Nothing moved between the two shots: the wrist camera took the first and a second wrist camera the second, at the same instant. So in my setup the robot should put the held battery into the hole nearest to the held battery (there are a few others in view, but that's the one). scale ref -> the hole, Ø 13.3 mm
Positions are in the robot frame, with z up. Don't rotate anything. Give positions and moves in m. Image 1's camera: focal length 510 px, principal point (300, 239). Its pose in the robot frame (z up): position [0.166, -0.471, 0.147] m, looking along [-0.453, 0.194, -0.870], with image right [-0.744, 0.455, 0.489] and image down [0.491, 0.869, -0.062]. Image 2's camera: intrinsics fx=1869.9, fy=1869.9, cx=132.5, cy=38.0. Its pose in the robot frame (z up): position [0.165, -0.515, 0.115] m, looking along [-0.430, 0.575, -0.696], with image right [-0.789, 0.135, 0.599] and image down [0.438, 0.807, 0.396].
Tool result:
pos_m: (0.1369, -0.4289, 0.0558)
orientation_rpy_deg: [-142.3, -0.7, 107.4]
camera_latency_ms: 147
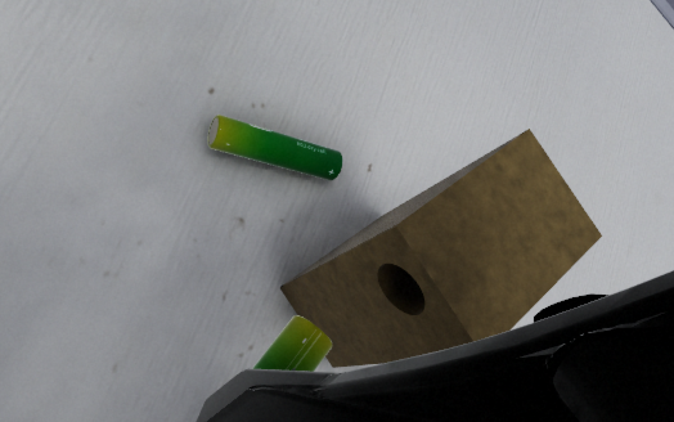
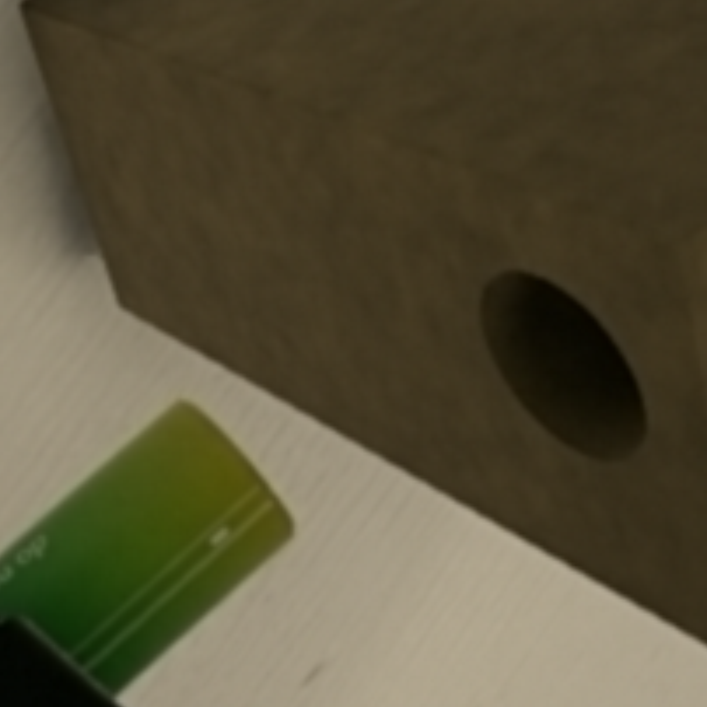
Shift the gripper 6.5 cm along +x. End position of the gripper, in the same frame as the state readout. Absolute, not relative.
(0.2019, -0.4289, 0.0558)

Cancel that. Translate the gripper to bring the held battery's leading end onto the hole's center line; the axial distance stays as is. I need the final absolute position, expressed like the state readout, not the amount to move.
(0.1369, -0.4263, 0.0617)
